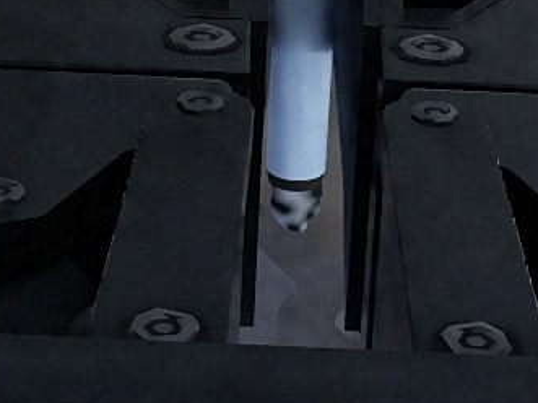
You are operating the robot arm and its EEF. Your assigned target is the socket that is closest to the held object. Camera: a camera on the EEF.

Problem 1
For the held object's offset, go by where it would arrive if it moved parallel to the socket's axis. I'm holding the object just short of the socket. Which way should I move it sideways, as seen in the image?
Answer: Right.

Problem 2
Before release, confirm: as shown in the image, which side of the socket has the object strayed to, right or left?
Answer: Left

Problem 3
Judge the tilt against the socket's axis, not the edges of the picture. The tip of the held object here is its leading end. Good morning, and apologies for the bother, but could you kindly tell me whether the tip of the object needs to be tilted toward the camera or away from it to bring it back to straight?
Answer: Toward

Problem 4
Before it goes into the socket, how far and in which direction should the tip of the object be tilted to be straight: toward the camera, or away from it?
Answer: 4° toward the camera

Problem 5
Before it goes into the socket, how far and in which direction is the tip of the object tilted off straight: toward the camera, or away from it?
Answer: 4° away from the camera

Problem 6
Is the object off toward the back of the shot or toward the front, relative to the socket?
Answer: Toward the back

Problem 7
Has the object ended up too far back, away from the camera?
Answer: Yes
